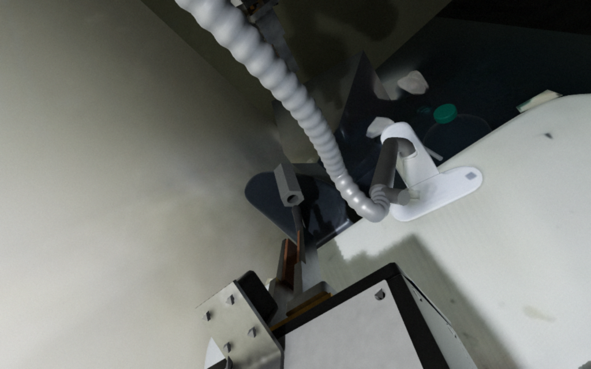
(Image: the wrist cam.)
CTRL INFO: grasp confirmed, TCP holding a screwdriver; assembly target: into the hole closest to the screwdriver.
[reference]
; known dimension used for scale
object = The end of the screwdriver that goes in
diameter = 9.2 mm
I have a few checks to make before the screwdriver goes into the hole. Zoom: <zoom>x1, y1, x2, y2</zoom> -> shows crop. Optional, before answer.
<zoom>250, 160, 350, 260</zoom>
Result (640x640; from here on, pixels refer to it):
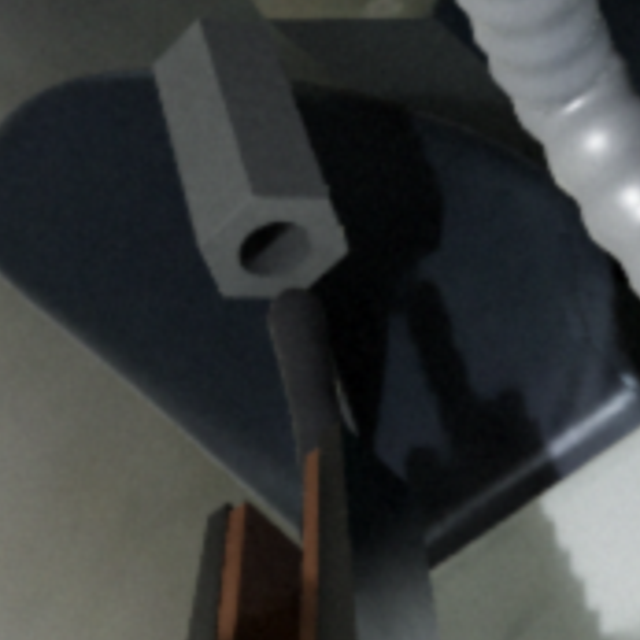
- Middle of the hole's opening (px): (275, 249)
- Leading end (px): (292, 299)
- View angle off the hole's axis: 46°
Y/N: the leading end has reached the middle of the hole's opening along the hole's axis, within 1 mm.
No
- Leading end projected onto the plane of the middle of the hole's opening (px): (276, 249)
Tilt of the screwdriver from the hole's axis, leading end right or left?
Right
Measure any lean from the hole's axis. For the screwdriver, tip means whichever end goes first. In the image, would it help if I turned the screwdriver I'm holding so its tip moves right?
No
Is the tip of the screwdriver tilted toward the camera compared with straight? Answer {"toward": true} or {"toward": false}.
{"toward": false}
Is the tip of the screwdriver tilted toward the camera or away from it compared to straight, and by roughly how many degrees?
Away from the camera, 6°
